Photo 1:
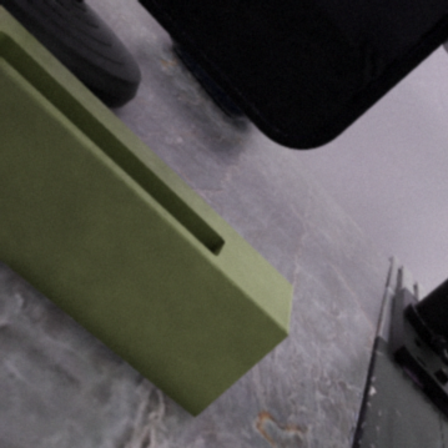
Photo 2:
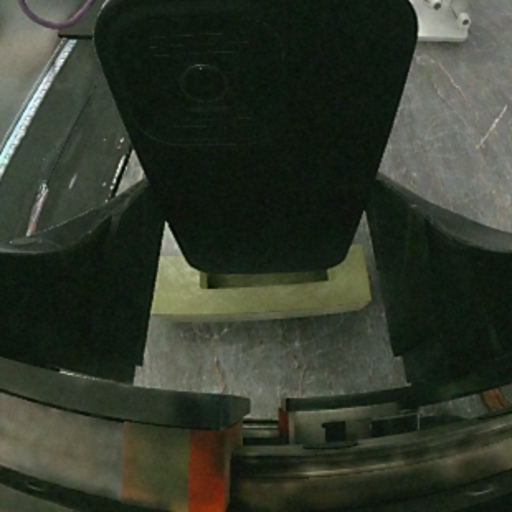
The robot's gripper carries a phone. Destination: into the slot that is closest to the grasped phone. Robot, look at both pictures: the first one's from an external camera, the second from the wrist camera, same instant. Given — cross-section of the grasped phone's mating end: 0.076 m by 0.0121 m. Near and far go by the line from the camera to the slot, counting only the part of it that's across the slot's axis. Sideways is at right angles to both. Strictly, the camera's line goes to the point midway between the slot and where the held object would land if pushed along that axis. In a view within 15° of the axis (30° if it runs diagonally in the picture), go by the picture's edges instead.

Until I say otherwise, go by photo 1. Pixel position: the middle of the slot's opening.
(113, 147)
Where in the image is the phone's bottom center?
(203, 64)
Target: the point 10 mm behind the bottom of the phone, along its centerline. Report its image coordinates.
(229, 39)
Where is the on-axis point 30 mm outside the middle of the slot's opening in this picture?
(192, 72)
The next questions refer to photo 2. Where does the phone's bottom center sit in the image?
(266, 263)
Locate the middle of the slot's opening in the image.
(267, 273)
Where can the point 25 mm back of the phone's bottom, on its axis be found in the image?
(265, 243)
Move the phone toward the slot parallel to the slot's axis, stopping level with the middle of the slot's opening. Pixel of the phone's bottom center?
(267, 277)
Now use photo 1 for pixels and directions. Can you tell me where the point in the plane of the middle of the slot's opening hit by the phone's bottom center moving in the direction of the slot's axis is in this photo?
(116, 146)
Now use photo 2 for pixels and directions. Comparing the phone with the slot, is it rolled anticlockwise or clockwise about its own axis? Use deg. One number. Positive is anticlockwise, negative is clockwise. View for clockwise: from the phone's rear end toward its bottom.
-2.2
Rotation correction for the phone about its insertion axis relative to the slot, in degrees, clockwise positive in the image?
-2.2
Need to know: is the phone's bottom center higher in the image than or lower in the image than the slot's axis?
Lower
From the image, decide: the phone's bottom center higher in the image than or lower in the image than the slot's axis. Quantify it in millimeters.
2.8 mm lower
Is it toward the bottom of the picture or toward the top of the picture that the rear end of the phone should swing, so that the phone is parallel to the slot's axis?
Down
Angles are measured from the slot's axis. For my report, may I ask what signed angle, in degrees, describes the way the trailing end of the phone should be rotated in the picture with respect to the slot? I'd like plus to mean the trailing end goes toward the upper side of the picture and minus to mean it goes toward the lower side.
-7.5°
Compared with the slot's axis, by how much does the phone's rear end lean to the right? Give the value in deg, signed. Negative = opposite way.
-0.4
